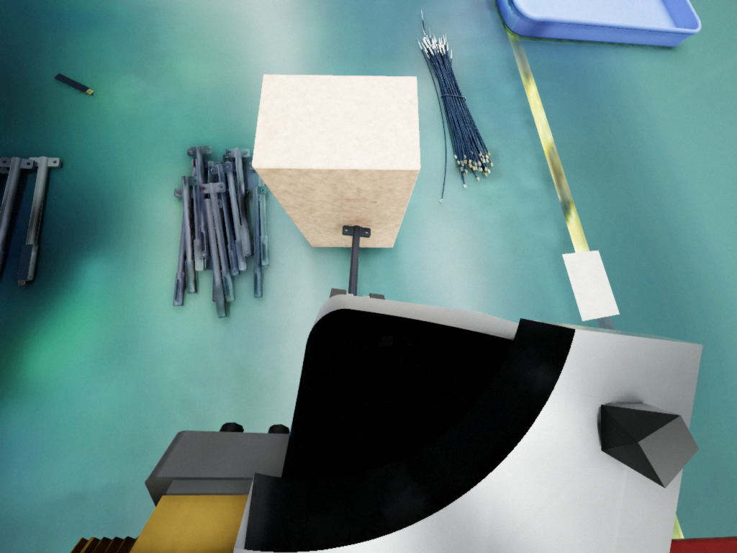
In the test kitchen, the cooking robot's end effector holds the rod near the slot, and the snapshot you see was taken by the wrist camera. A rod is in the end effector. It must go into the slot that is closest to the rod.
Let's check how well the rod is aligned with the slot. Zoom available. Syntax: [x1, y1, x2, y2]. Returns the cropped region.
[300, 190, 430, 320]
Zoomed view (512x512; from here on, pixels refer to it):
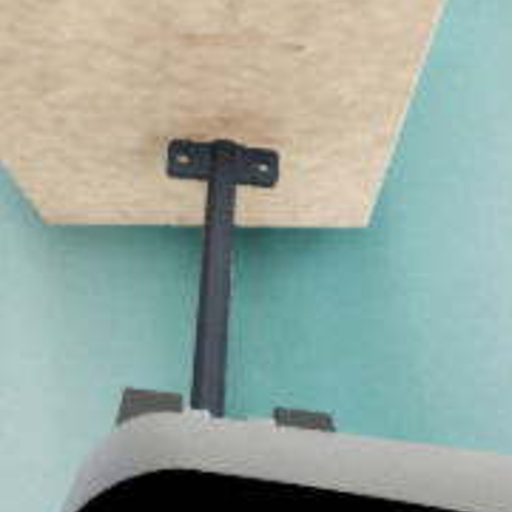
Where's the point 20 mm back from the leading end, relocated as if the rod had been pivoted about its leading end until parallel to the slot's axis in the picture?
[221, 262]
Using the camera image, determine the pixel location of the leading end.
[224, 145]
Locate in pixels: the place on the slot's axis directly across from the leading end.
[238, 150]
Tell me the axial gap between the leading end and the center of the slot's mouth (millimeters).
2 mm
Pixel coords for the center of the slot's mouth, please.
[239, 138]
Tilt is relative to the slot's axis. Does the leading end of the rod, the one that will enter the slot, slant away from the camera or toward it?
away
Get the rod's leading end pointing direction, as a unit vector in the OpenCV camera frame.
[0.02, -0.86, 0.51]
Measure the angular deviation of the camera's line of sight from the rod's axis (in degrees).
47 deg
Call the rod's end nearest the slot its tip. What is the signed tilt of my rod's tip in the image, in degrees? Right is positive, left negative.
2°
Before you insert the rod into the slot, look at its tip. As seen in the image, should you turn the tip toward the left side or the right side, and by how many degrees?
The left side, 2 degrees
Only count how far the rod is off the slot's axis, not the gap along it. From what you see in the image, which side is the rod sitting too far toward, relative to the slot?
The left
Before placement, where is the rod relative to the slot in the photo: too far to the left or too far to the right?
It's too far to the left.
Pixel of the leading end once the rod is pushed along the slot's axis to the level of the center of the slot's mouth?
[224, 132]
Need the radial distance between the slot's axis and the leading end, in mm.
3 mm
